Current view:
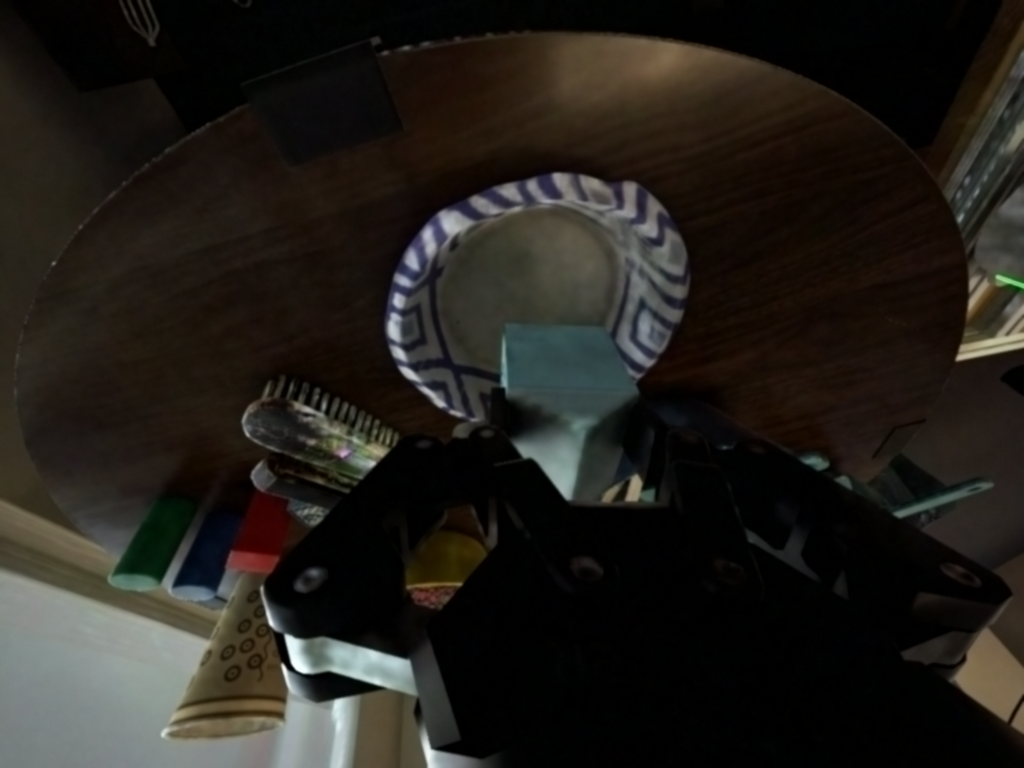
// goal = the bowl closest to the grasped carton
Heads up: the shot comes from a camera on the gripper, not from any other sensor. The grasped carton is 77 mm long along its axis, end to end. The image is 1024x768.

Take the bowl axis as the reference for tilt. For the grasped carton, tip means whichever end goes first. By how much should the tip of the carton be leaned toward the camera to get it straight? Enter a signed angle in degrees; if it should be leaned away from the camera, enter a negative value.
8°
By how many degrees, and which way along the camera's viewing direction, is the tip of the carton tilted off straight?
8° away from the camera
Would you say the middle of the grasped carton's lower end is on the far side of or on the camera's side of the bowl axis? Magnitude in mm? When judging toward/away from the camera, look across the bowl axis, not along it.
18.5 mm to the far side
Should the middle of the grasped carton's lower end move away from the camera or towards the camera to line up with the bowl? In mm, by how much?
18.5 mm towards
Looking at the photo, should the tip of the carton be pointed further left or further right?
It should be pointed further left.
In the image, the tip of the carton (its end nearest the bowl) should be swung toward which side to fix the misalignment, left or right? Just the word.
left
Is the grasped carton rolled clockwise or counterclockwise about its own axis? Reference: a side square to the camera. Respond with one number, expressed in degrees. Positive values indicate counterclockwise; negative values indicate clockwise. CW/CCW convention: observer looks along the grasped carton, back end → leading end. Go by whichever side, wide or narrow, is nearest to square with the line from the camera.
-15
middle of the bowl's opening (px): (541, 332)
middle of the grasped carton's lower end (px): (549, 367)
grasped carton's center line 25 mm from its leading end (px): (555, 397)
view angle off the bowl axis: 38 deg
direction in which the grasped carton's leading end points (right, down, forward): [-0.04, -0.59, 0.80]
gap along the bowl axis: 6.1 mm
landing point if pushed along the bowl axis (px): (547, 359)
